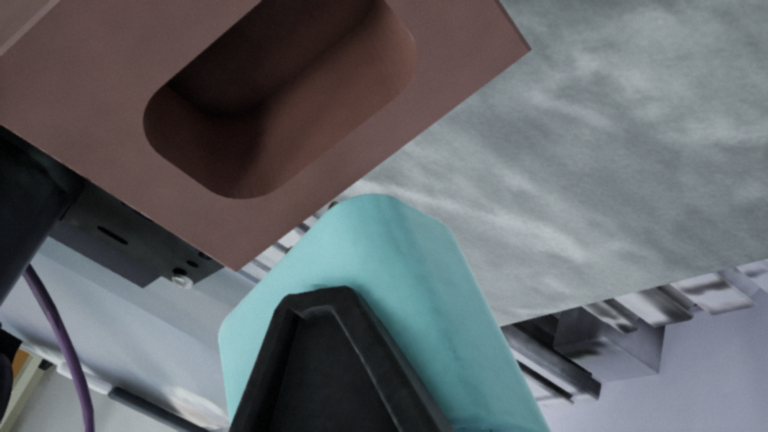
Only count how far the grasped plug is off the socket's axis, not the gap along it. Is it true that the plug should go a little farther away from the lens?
No
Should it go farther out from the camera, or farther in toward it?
Farther in toward the camera, 29.1 mm.
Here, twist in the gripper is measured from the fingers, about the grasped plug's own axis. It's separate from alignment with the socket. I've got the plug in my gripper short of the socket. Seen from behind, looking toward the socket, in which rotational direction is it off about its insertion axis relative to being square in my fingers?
Counter-clockwise
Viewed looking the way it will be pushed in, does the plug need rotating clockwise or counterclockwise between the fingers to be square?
clockwise
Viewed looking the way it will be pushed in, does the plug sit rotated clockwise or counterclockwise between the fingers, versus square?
counterclockwise
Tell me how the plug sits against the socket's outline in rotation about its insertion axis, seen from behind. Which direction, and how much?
Counterclockwise, 12 degrees
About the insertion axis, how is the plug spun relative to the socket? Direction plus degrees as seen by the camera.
CCW 12°
